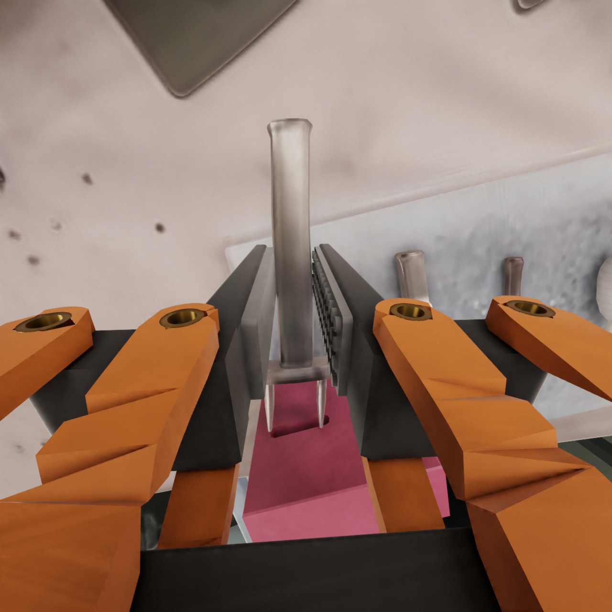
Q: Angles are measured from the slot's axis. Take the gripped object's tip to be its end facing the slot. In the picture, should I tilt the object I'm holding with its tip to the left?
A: No
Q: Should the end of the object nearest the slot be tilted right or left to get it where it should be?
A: right
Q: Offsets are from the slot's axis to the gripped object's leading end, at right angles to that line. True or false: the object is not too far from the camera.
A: True
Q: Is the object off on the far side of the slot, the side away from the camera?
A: No
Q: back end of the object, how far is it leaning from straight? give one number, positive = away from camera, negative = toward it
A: +3°
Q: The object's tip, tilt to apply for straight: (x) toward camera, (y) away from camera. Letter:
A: y
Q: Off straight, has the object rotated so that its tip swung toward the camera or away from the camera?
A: Toward the camera
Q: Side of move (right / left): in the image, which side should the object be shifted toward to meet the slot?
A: Right
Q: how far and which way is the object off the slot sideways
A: 2.3 mm left
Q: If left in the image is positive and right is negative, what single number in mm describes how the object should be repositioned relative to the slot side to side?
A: -2.3 mm
